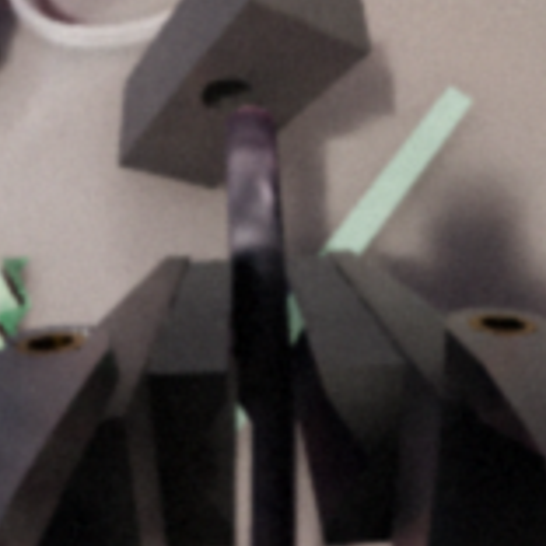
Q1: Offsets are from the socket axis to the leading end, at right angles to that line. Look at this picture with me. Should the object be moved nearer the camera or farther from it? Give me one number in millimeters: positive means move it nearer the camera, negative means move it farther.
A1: -2.7 mm

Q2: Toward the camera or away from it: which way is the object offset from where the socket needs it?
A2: Toward

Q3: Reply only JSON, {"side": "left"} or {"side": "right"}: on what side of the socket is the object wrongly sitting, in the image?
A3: {"side": "right"}
